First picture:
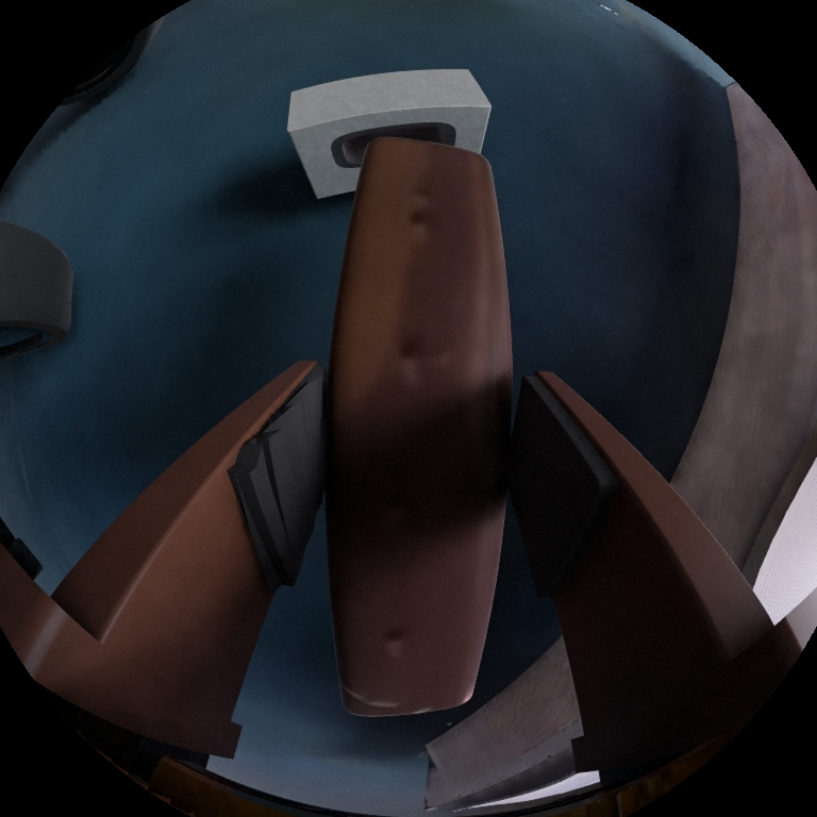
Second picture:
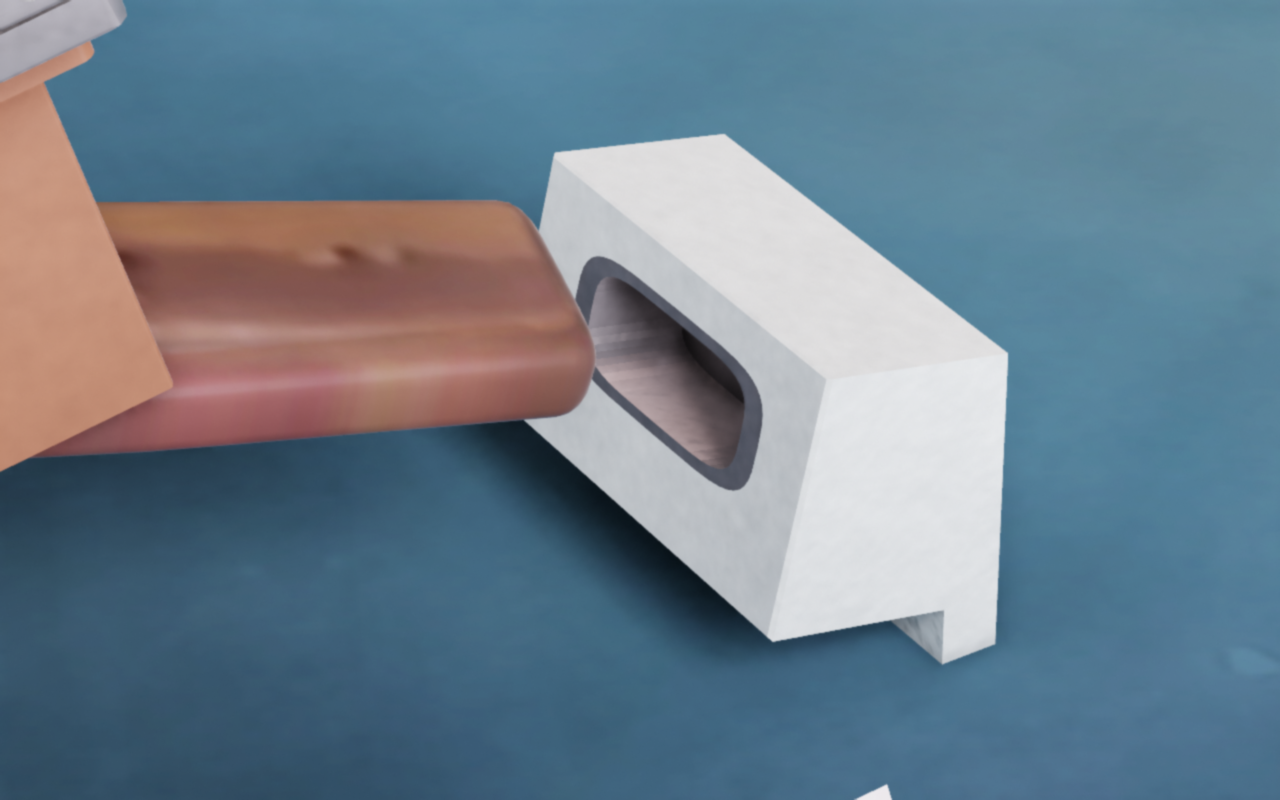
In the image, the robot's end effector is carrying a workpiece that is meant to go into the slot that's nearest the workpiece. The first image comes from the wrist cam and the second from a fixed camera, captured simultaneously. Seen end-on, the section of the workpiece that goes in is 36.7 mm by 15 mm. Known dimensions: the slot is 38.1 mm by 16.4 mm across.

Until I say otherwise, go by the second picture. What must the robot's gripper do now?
Swing the workpiece's back end 5° down in the image and 10° closer to the camera, pivoting on its leading end. Turn it 11° counterclockwise, as seen from its back end. Shift the workpiece 0.0110 m down in the image and 0.0151 m farther from the camera. Then push it straight in.

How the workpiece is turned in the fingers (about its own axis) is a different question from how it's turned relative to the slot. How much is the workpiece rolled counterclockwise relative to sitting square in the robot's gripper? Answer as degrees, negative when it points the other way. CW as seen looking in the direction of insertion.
-12
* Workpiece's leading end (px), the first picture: (427, 153)
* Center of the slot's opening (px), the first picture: (394, 144)
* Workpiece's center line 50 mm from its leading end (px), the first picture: (424, 306)
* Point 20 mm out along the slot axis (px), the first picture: (402, 179)
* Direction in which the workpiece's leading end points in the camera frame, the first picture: [0.04, -1.00, 0.01]
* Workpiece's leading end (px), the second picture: (559, 306)
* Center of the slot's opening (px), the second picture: (664, 371)
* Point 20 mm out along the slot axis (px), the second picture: (547, 388)
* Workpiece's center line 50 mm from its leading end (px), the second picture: (209, 320)
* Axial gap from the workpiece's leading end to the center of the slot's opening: 0.0262 m
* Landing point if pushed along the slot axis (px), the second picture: (715, 285)
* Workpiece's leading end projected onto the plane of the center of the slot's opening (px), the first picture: (412, 107)

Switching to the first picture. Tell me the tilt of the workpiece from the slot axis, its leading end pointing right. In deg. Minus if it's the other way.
12

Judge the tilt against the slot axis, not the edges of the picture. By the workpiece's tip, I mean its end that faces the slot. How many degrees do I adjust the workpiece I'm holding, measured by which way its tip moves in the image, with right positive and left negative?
-12°
